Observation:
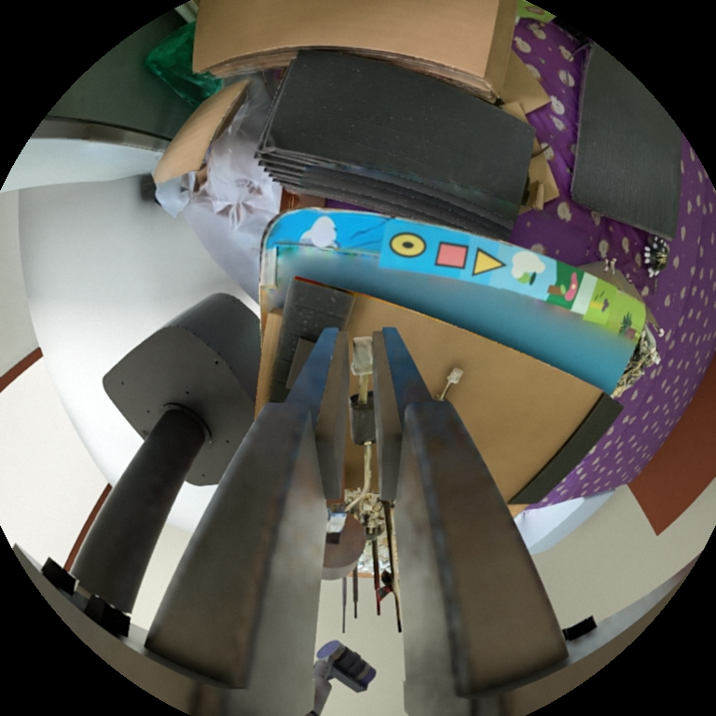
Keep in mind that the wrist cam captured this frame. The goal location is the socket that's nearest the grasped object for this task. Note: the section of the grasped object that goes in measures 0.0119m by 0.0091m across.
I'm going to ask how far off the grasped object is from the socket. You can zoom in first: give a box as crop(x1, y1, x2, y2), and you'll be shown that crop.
crop(300, 460, 400, 560)
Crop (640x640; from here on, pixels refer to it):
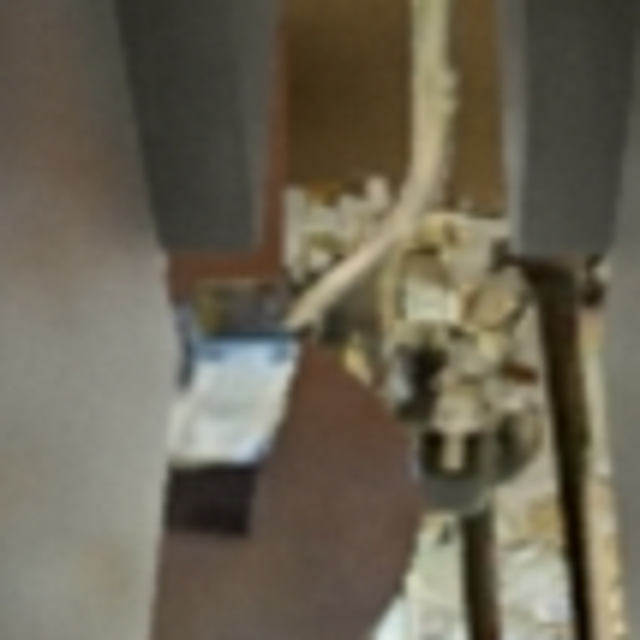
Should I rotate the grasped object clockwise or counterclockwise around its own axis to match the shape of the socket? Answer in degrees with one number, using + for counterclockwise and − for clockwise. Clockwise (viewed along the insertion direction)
-16
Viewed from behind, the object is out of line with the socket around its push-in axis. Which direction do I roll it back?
Clockwise
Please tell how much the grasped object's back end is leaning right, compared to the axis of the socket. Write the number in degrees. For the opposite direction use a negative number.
+1
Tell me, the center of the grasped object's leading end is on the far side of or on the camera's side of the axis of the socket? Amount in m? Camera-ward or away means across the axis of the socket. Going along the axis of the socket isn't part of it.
camera's side, 0.0034 m
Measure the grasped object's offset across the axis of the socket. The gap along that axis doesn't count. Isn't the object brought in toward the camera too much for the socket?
Yes
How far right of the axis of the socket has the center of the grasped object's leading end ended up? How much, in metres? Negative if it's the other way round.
-0.0005
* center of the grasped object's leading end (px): [208, 429]
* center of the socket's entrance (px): [200, 492]
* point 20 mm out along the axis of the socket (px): [212, 429]
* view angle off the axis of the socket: 23 degrees
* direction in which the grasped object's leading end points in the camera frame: [-0.16, 0.86, 0.49]
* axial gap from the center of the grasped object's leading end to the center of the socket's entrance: 0.0271 m
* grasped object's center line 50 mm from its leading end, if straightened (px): [250, 197]
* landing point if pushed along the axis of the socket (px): [192, 516]
